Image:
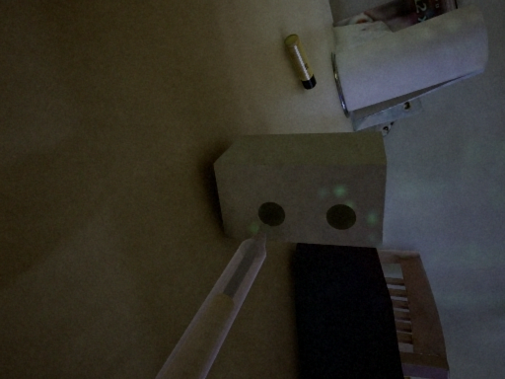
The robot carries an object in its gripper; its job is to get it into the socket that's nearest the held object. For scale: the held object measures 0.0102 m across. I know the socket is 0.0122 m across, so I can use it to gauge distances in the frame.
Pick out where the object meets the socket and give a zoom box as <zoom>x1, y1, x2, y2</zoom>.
<zoom>200, 180, 320, 300</zoom>
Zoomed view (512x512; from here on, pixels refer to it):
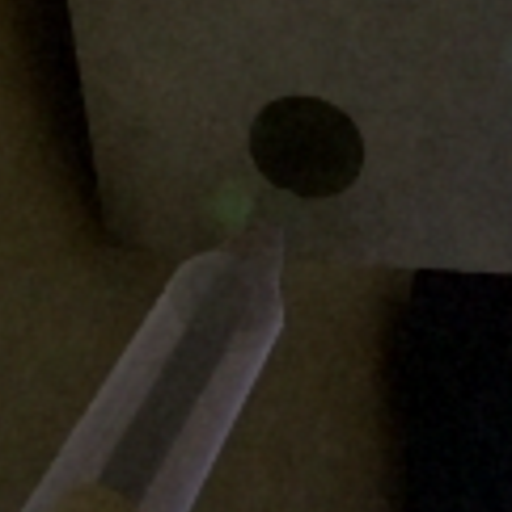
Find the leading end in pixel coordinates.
(279, 210)
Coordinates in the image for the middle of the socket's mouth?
(305, 147)
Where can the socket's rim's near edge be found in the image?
(326, 101)
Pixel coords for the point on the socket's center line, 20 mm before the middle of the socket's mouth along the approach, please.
(257, 255)
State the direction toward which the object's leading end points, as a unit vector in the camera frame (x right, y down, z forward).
[0.31, -0.40, 0.86]
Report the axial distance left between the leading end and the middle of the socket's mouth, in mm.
12.9
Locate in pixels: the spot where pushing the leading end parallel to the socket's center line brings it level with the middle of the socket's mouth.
(308, 144)
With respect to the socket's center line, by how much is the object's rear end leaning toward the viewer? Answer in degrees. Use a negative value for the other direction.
1
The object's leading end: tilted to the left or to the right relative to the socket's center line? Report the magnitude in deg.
3° right
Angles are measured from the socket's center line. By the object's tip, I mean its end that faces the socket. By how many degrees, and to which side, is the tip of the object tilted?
3° to the right
